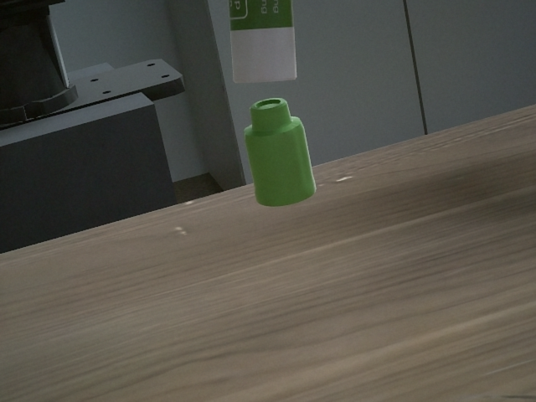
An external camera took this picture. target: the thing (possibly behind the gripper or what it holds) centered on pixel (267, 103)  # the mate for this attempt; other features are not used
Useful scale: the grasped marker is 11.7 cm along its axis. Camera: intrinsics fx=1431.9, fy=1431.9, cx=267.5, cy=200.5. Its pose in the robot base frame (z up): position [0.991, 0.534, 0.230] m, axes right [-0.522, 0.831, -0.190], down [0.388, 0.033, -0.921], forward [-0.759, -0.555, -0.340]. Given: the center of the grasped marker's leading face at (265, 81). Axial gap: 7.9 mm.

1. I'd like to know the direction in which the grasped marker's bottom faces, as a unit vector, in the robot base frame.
[0.27, 0.02, -0.96]
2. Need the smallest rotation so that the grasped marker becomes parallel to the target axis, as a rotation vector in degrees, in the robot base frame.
[-1, 16, 0]
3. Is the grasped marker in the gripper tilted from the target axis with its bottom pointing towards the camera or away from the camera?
towards
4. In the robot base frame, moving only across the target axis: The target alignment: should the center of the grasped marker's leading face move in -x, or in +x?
-x
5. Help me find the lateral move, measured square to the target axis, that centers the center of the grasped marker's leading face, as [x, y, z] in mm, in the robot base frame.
[-4.0, -3.5, 0.0]
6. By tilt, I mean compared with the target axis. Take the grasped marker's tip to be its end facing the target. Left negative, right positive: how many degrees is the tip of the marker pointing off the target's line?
-8°
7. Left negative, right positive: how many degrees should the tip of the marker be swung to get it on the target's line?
8°
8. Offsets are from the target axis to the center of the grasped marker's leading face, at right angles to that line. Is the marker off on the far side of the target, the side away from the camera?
No
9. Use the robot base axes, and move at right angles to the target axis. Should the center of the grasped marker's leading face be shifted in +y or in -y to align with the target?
-y
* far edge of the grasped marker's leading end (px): (264, 80)
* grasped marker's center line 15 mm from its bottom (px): (261, 25)
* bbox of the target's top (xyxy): [249, 97, 286, 110]
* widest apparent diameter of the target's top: 39 px
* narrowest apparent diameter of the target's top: 11 px
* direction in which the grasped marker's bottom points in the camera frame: [0.06, 0.99, 0.11]
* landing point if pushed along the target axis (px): (270, 108)
